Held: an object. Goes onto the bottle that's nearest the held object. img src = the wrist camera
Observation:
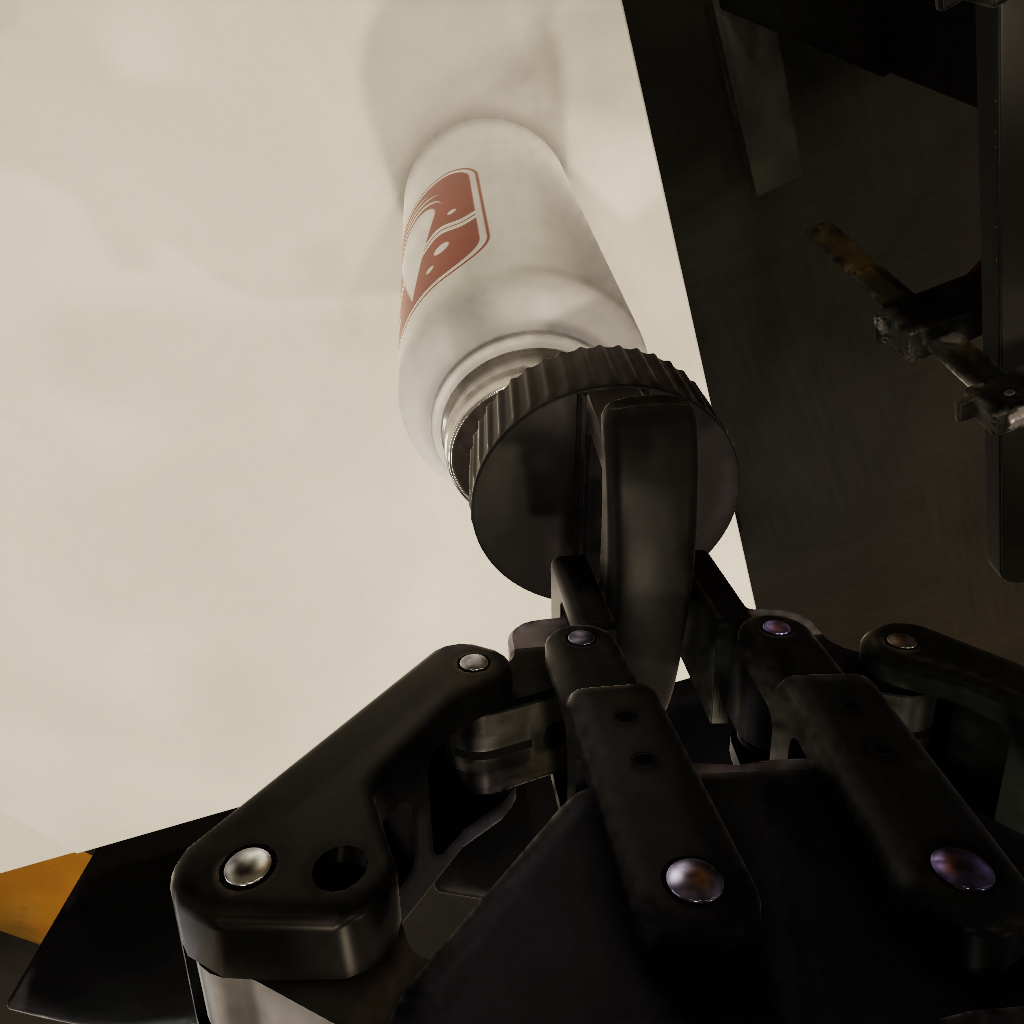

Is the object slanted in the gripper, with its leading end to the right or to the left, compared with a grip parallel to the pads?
Left
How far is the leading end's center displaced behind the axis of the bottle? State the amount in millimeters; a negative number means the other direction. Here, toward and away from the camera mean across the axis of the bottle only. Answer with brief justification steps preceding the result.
Leading end at (592, 458), bottle at (537, 456)
Gap along the axis ≈ 27.6 mm
Pushed straight on, it lands at (576, 404)
Its miss has a component of 41.6 px toward the viewer
Scale that way ≈ 2.62 px/mm
Offset = 41.6 / 2.62 = 15.9 mm
Answer: -15.9
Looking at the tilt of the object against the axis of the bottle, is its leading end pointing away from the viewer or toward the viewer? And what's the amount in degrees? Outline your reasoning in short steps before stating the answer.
If it were straight, the object would be seen about 38° from end-on
It's seen about 35° from end-on
Its tail end leans 38 - 35 = 3° toward the viewer, so its leading end points away from the viewer
Answer: Away, 3°
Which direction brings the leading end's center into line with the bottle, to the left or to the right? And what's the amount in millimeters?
Left, 15.6 mm
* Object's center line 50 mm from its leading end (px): (628, 580)
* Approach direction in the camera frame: [-0.09, -0.65, 0.75]
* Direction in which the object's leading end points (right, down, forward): [-0.07, -0.60, 0.79]
